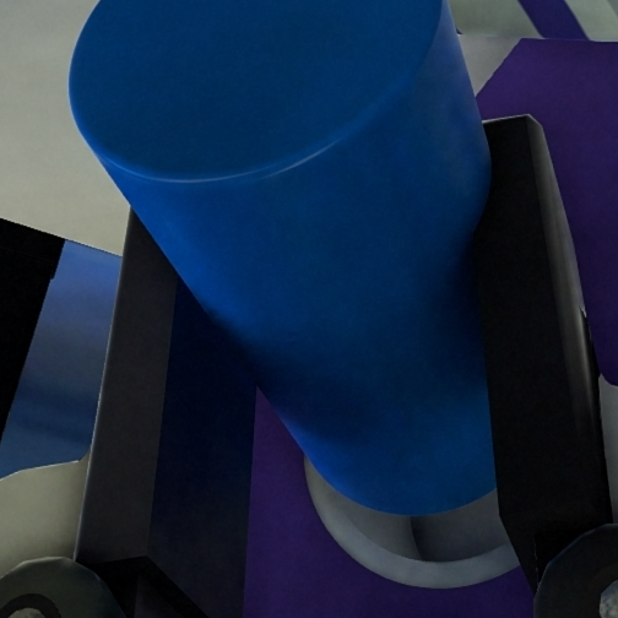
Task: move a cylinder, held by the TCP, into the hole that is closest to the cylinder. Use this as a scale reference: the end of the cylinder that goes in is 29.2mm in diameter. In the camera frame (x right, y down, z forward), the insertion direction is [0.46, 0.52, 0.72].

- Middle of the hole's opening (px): (443, 427)
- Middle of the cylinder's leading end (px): (419, 392)
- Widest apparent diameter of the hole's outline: 263 px
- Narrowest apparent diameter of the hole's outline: 240 px
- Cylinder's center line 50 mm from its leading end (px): (285, 109)
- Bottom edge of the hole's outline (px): (455, 561)
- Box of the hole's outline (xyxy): [324, 306, 574, 561]
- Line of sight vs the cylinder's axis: 29°
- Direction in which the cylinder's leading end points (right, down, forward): [0.31, 0.60, 0.73]
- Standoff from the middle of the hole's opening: 3.7 mm
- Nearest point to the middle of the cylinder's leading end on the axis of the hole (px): (431, 415)
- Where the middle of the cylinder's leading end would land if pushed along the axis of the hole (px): (431, 403)
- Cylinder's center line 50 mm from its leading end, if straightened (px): (192, 163)
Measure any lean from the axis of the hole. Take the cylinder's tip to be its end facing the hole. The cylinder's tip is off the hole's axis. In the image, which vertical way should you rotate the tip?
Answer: Up
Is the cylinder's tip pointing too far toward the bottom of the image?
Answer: Yes
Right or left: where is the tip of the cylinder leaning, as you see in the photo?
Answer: left
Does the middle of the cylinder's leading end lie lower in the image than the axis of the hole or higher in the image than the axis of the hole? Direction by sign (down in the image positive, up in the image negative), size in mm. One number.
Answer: -3.0
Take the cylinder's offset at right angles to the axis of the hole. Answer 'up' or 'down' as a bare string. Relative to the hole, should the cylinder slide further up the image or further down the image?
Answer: down
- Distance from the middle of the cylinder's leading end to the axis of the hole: 3.2 mm
